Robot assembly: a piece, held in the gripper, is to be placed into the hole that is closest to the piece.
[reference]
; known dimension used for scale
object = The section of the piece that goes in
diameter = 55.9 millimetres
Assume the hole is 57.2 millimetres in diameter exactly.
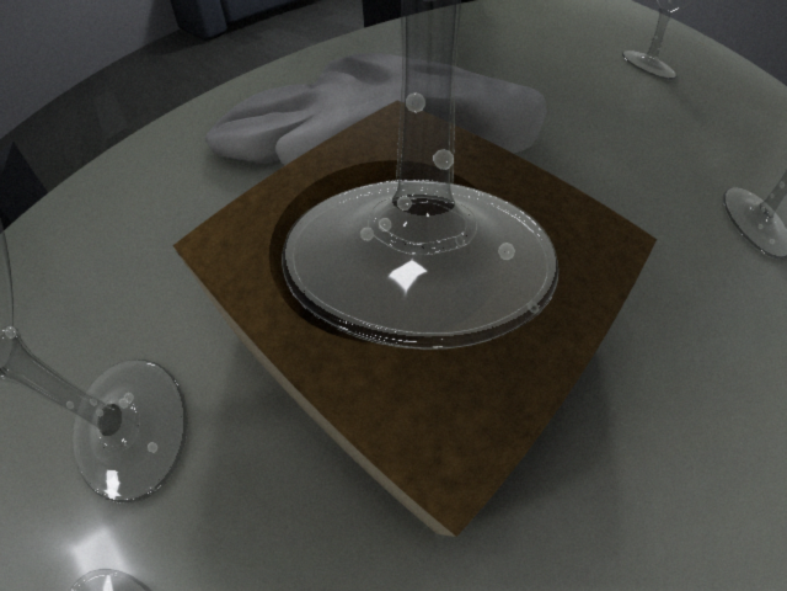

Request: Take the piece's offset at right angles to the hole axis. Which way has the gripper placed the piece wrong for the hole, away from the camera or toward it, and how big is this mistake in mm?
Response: Toward the camera, 11.5 mm.
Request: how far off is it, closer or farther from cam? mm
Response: closer, 11.5 mm
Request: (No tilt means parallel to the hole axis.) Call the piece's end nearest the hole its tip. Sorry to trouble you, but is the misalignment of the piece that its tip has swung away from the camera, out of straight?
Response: No
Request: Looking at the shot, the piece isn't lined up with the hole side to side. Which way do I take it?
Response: Left
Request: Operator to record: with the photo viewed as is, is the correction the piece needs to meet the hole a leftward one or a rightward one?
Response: Leftward
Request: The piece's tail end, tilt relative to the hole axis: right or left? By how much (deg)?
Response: Right, 3°
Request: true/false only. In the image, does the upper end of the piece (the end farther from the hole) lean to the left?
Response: false
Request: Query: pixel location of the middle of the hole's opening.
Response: (386, 234)
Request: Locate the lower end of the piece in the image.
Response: (421, 248)
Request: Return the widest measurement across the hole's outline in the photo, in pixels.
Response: 239 px
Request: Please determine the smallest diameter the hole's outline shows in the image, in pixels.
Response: 182 px
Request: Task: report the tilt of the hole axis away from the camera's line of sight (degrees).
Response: 42°
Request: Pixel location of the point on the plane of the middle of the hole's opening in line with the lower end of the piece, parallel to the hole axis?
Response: (420, 272)
